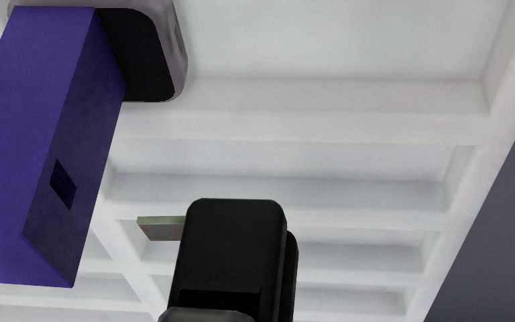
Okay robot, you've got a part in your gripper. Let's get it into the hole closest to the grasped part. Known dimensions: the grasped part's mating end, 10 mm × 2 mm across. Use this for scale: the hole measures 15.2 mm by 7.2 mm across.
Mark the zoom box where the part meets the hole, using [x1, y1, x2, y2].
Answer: [0, 52, 270, 322]
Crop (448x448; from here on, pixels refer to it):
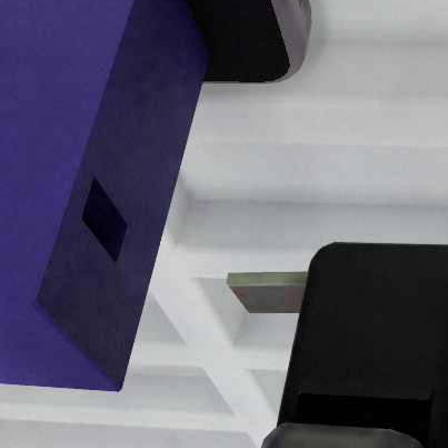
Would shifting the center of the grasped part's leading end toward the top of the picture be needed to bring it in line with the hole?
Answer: Yes
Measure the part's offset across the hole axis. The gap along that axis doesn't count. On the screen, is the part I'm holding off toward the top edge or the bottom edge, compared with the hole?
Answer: bottom
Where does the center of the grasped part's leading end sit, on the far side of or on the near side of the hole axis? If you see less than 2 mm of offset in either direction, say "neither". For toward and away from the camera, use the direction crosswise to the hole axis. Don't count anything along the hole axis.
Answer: Near side
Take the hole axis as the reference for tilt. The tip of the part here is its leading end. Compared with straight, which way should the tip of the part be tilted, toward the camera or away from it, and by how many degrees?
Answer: Toward the camera, 4°
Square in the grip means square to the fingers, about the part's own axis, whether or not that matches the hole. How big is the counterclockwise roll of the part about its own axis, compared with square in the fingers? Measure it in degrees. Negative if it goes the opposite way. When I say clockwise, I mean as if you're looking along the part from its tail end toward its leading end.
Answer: 1
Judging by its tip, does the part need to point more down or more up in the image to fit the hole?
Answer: up
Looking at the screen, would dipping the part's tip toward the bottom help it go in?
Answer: No
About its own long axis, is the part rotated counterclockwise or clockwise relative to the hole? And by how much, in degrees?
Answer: Counterclockwise, 1 degree
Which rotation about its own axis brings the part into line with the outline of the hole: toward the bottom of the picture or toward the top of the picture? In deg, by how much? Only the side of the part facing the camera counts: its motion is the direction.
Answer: Up, 1 degree
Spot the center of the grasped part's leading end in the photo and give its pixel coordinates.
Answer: (238, 293)
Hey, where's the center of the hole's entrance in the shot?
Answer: (105, 221)
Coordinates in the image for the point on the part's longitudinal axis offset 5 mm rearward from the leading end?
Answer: (271, 293)
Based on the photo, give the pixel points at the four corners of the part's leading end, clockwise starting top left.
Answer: (227, 272), (249, 301), (247, 314), (225, 285)
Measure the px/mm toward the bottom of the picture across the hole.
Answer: 6.5
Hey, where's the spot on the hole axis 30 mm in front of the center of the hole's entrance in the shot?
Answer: (294, 230)
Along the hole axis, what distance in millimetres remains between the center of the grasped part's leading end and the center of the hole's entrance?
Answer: 24 mm
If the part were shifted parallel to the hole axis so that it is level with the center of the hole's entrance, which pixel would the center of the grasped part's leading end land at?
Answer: (80, 284)
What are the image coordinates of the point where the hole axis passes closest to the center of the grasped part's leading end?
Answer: (255, 228)
